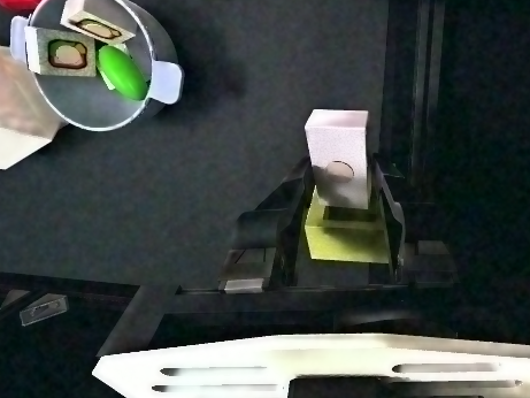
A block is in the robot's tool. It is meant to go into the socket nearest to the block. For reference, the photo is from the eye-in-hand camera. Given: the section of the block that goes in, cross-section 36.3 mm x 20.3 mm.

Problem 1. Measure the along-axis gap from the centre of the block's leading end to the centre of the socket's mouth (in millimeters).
1.4 mm
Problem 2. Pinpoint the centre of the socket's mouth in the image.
(350, 208)
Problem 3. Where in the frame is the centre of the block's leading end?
(345, 197)
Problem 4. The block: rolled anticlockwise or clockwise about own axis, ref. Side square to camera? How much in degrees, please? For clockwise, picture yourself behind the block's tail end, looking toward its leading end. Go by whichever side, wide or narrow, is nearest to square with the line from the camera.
Clockwise, 15°
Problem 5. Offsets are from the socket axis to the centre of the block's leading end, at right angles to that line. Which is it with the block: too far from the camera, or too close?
Too far from the camera, 10.0 mm.
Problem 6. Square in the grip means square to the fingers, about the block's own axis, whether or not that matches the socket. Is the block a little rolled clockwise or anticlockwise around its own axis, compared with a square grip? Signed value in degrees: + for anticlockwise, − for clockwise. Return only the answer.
-10
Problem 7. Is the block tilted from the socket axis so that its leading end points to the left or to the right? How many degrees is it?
Right, 1°
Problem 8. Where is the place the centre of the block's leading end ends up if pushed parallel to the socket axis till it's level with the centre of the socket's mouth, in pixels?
(346, 198)
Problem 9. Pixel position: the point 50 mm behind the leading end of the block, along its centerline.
(340, 143)
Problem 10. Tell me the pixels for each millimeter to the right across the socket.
1.4
